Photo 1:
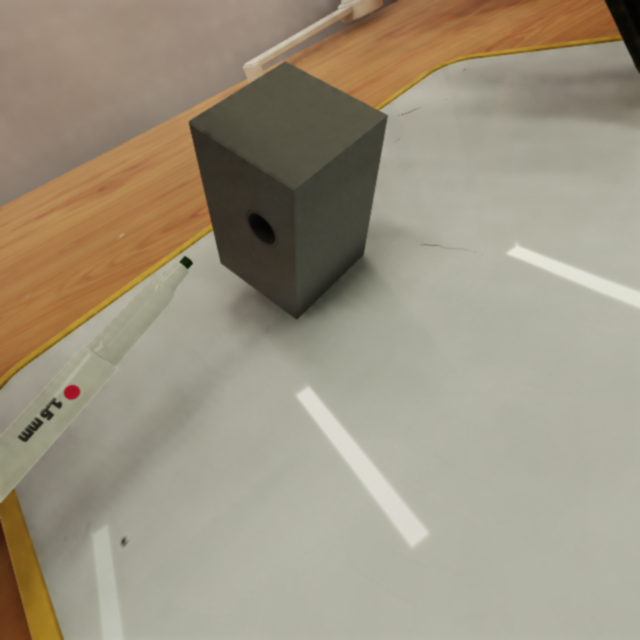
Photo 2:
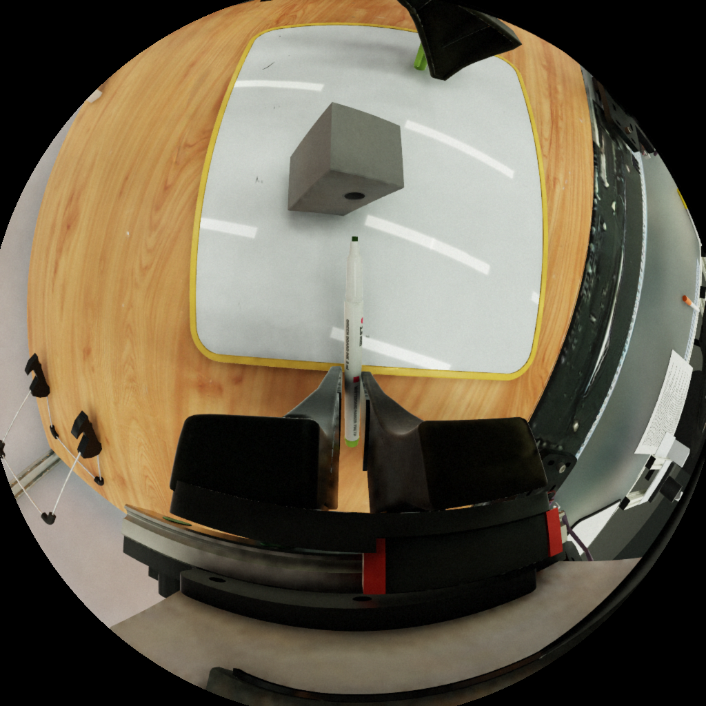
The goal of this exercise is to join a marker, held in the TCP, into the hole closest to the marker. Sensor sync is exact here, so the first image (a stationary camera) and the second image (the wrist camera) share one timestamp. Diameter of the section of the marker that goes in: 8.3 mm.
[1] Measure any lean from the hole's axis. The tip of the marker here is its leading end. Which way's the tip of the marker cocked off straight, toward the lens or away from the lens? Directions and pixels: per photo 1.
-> Toward
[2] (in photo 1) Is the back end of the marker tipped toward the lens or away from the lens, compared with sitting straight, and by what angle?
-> Away from the lens, 5°
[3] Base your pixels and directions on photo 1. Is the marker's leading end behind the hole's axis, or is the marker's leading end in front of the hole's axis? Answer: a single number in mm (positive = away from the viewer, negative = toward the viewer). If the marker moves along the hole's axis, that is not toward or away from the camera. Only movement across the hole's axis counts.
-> -2.6
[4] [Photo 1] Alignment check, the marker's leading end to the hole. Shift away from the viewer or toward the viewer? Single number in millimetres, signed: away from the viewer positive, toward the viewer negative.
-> 2.6
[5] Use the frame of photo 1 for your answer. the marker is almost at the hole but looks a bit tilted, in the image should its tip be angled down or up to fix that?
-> its tip should be angled down.
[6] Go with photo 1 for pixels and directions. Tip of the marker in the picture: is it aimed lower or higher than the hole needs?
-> higher
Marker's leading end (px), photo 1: (188, 259)
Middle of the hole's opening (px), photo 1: (261, 228)
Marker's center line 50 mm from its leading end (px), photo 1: (49, 415)
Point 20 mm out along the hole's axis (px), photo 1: (211, 269)
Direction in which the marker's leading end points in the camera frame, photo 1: [0.57, -0.76, 0.29]
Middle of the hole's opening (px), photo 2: (354, 196)
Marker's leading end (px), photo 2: (354, 236)
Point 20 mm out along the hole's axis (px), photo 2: (354, 231)
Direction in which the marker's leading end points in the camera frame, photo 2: [0.01, -0.91, -0.43]
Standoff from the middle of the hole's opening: 24.0 mm
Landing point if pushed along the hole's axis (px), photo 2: (354, 191)
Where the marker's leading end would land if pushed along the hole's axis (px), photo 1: (252, 210)
